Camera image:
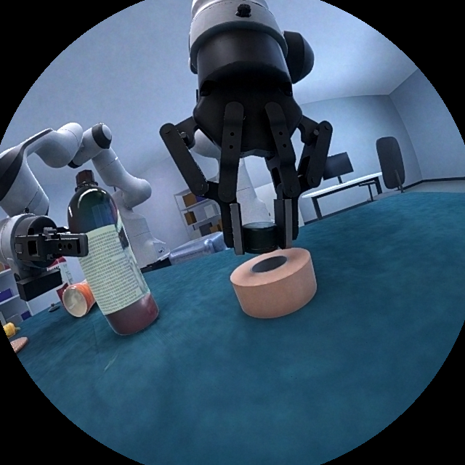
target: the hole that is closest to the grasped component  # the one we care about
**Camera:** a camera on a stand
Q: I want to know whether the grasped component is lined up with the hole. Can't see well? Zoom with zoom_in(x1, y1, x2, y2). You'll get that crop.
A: zoom_in(190, 200, 290, 300)
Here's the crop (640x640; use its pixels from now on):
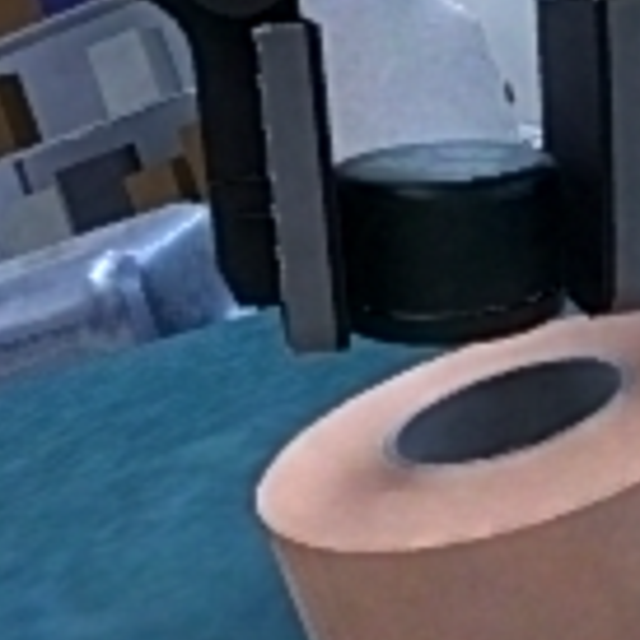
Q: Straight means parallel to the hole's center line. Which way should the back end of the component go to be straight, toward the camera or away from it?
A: Away from the camera, by 6.1°.
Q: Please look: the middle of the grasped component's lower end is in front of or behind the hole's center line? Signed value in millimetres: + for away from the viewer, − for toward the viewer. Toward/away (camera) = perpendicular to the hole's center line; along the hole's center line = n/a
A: -1.5
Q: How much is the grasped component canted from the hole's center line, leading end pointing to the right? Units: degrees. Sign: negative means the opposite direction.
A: -14.7
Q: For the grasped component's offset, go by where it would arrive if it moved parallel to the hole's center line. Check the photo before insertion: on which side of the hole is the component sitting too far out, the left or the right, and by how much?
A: The left, 3.0 mm
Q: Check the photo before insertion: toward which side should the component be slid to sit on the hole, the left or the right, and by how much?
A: The right, 3.0 mm
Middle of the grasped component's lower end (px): (449, 305)
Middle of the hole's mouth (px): (507, 407)
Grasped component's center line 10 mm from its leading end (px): (445, 230)
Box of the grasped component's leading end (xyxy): [332, 270, 566, 348]
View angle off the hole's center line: 70.6°
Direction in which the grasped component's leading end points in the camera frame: [0.10, 0.97, 0.23]
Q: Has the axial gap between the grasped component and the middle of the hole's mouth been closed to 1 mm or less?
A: No
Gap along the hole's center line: 16.0 mm
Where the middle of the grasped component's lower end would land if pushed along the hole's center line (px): (487, 418)
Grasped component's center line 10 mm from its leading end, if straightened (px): (424, 232)
